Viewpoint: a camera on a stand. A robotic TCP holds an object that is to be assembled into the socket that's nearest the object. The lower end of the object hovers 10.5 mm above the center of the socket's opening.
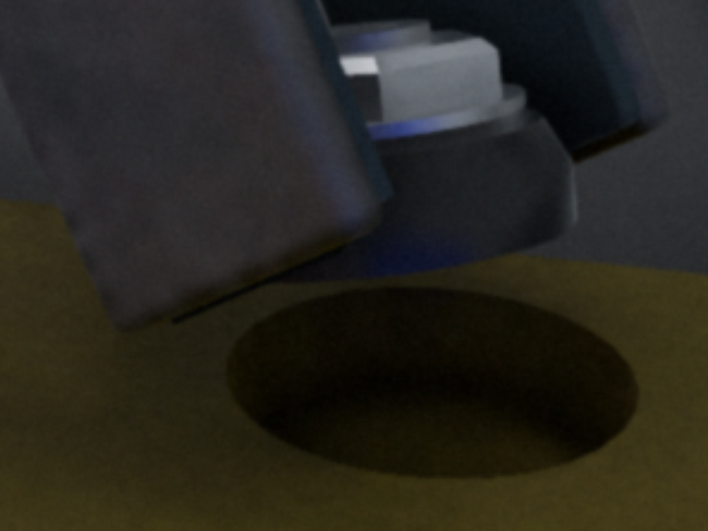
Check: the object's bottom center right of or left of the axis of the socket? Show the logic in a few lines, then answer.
Bottom at (371, 237), socket at (431, 374)
Gap along the axis ≈ 10.5 mm
Pushed straight in, it lands at (364, 366)
Its miss has a component of 66.8 px left
Scale that way ≈ 13.42 px/mm
Offset = 66.8 / 13.42 = 5.0 mm
Answer: Left

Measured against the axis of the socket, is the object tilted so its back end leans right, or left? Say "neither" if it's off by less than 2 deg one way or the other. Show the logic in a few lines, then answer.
Bottom at (371, 237)
10 mm back along its center line: (356, 100)
If it were straight, that would be at (378, 107)
The difference has a component of 22.2 px left
At about 14.1 px/mm, that's 22.2 / 14.1 = 1.6 mm
Its back end leans asin(1.6 / 10) = 9° that way, so its bottom points right
Answer: Left

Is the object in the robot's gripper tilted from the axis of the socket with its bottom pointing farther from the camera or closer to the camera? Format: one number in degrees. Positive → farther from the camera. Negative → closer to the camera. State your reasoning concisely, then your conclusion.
If it were straight, the object would be seen about 67° from end-on
It's seen about 80° from end-on
Its back end leans 80 - 67 = 13° farther from the camera, so its bottom points closer to the camera
Answer: -13

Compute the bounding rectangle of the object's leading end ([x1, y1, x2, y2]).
[169, 198, 576, 283]

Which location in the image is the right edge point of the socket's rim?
(638, 386)

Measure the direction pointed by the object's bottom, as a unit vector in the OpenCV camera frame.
[0.11, 0.97, 0.20]
